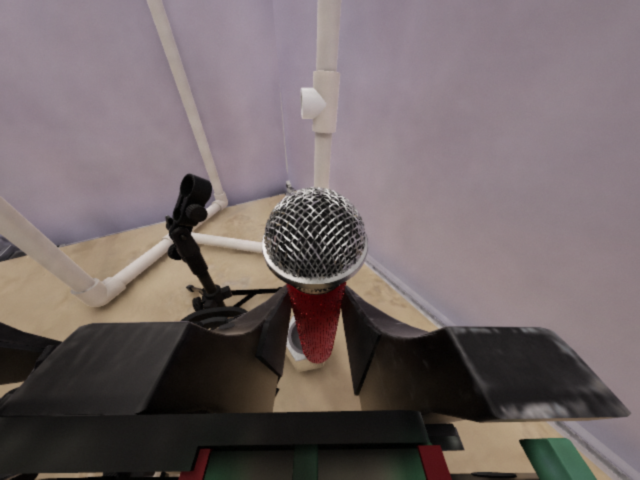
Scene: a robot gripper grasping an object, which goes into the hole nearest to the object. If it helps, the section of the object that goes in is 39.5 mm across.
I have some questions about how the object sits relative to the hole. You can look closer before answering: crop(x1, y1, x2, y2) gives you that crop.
crop(220, 260, 380, 420)
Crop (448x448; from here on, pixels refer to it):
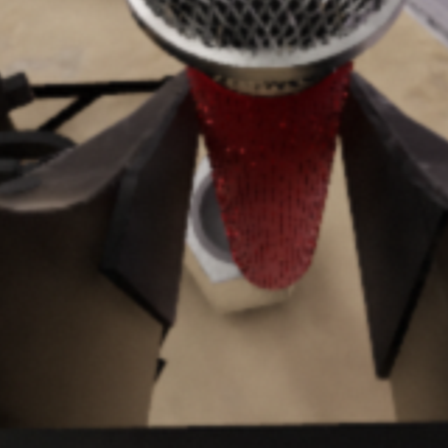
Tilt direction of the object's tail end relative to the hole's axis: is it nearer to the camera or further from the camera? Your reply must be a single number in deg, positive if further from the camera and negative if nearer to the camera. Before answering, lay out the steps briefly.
If it were straight, the object would be seen about 22° from end-on
It's seen about 13° from end-on
Its tail end leans 22 - 13 = 9° nearer to the camera, so its bottom points further from the camera
Answer: -9
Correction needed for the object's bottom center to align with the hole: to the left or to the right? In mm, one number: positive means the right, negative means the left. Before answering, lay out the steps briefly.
Bottom at (273,242), hole at (243,207)
Gap along the axis ≈ 6.5 mm
Pushed straight in, it lands at (273,248)
Its miss has a component of 28.3 px to the right
Scale that way ≈ 2.04 px/mm
Offset = 28.3 / 2.04 = 13.9 mm
Answer: -13.9
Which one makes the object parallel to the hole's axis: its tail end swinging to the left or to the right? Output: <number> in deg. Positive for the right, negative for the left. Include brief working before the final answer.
Bottom at (273,242)
50 mm back along its center line: (272,210)
If it were straight, that would be at (273,189)
The difference has a component of 2.2 px to the left
At about 2.48 px/mm, that's 2.2 / 2.48 = 0.9 mm
Its tail end leans asin(0.9 / 50) = 1° that way, so its bottom points to the right
Answer: 1
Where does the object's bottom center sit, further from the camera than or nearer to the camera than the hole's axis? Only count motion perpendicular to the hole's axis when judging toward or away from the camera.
nearer
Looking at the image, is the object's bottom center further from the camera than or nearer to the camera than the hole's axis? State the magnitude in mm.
nearer, 20.4 mm
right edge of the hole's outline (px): (287,204)
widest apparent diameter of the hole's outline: 91 px
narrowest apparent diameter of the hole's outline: 86 px
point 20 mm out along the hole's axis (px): (242,187)
